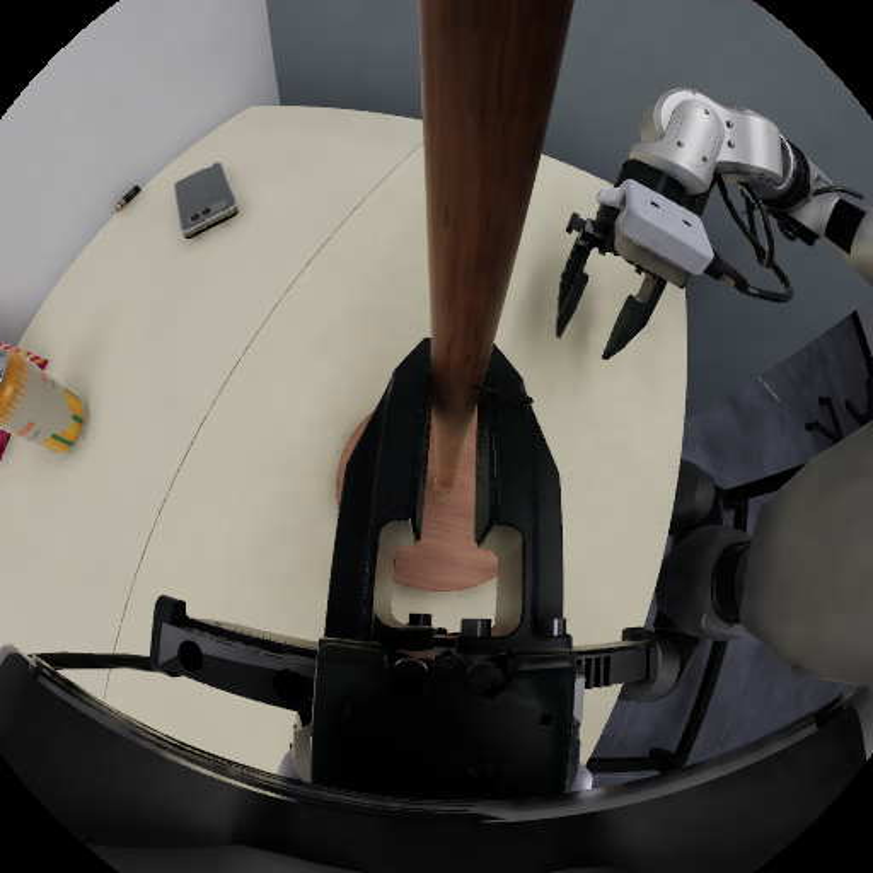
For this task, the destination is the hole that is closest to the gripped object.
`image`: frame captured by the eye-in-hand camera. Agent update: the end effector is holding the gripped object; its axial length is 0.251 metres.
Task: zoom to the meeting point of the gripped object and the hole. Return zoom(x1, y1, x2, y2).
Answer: zoom(320, 390, 500, 570)
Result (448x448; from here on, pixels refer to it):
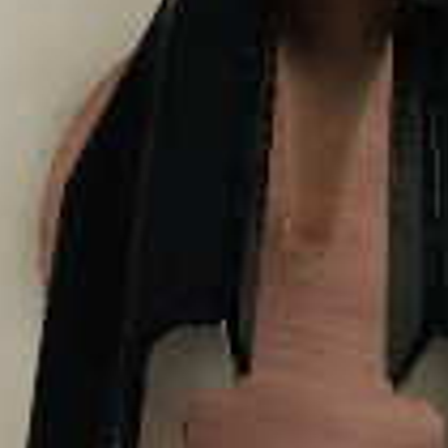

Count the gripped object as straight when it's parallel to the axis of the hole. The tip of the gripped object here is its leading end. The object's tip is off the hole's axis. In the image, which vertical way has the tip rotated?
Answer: Up

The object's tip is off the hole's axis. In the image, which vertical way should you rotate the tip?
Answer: Down

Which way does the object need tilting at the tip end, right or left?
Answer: Left

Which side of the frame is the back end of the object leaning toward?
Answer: Left
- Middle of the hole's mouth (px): (305, 236)
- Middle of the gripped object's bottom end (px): (313, 221)
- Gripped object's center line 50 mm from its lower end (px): (318, 183)
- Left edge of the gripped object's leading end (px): (289, 221)
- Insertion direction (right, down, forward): [-0.09, 0.31, 0.95]
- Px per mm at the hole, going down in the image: 3.6

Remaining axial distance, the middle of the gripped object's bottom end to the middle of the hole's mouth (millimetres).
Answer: Can't tell exactly from nearly end-on: probably 0 to 26 mm. A side view would help.
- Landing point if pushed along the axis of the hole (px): (305, 236)
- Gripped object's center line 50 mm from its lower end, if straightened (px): (343, 171)
